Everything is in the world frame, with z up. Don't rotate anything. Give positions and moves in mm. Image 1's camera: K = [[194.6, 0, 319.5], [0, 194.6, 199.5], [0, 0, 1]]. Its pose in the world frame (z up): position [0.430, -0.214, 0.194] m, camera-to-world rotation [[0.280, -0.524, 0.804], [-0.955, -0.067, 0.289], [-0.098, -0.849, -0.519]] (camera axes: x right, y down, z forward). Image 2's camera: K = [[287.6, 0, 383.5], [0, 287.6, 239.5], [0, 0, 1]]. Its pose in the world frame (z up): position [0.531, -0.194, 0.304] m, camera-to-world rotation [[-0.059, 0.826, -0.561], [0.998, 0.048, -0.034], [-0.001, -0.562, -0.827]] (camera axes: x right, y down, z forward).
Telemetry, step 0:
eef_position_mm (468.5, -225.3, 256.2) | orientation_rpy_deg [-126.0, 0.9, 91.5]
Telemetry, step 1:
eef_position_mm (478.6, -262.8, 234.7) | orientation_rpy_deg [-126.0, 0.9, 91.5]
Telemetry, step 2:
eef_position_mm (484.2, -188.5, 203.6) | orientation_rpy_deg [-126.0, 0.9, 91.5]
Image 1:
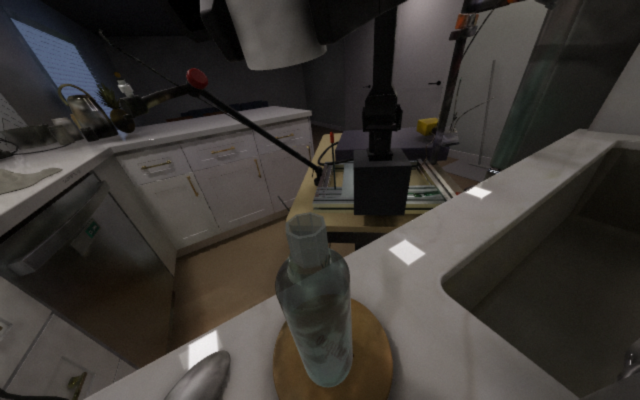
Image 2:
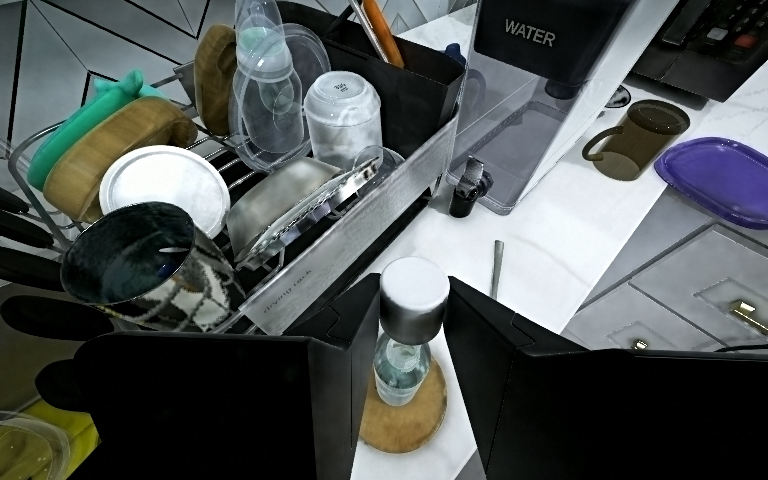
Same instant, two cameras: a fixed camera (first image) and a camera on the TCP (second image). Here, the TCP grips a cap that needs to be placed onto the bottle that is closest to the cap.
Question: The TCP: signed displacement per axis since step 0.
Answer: (15.7, 36.8, -52.6)
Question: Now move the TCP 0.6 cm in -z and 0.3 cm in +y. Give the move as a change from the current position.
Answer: (0.0, 3.0, -6.0)
